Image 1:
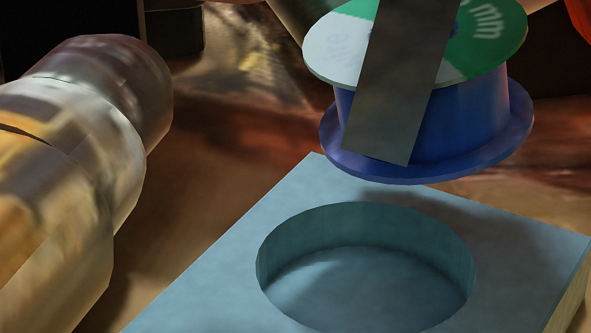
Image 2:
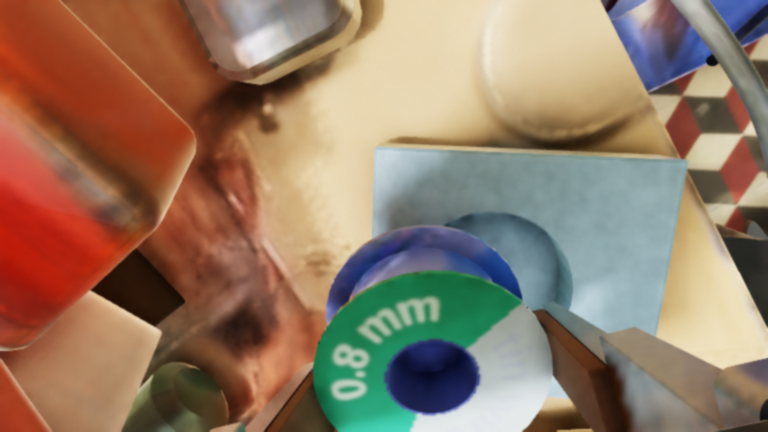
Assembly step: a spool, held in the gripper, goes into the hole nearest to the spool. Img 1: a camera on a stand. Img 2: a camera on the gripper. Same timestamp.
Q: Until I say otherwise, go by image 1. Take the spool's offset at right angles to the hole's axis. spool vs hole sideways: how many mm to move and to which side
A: 13.6 mm, left
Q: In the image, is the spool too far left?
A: No
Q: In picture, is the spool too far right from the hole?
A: Yes
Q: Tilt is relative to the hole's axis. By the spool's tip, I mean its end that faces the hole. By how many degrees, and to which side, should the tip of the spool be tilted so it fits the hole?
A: 10° to the left
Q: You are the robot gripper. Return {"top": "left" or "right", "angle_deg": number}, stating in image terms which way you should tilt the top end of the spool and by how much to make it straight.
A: {"top": "right", "angle_deg": 10}
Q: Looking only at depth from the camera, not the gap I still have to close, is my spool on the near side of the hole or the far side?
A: It's on the far side.
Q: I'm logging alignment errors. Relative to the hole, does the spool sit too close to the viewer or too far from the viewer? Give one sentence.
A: It sits too far from the viewer.
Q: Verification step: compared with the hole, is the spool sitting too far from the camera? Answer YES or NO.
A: YES
